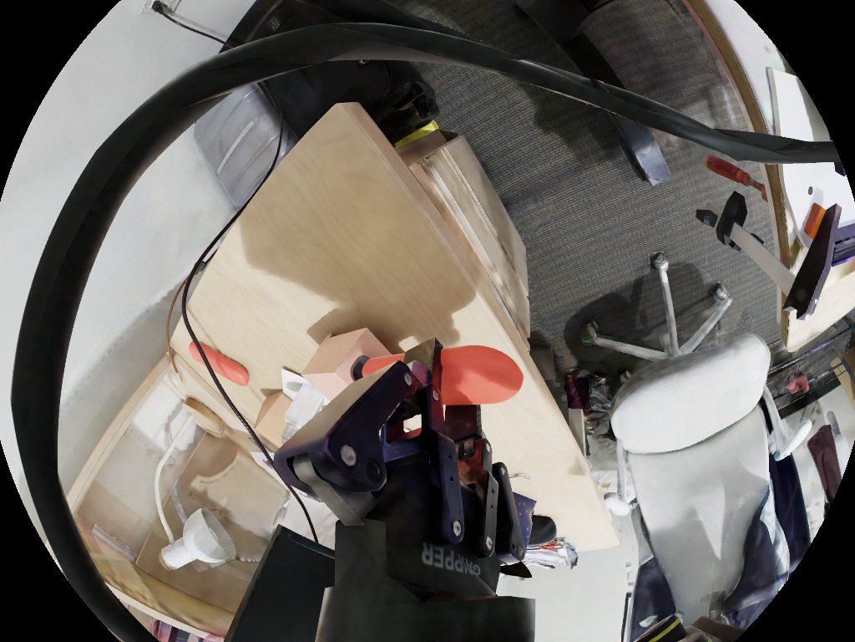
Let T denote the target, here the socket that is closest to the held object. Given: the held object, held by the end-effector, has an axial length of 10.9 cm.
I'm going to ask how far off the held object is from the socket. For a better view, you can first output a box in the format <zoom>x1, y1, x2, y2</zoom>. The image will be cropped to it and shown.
<zoom>300, 230, 550, 480</zoom>
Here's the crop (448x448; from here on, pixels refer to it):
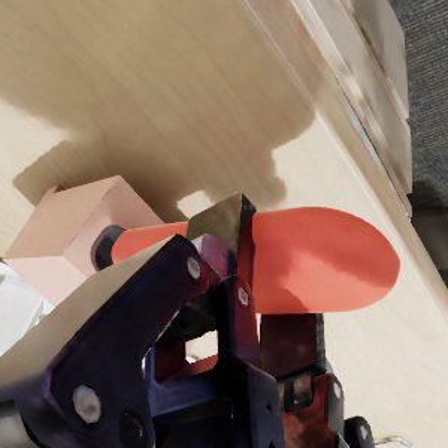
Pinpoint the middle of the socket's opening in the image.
(135, 273)
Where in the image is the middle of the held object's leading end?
(150, 272)
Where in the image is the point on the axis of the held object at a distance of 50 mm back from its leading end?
(238, 267)
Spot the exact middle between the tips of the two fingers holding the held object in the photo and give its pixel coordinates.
(258, 252)
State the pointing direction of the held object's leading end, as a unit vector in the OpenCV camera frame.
[-0.70, 0.17, 0.69]
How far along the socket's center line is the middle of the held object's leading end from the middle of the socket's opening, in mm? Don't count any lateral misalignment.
12.6 mm
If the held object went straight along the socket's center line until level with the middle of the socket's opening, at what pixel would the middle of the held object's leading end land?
(132, 272)
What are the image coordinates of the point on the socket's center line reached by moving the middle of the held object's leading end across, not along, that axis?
(153, 273)
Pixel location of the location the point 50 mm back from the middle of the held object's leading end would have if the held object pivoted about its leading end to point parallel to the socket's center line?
(239, 268)
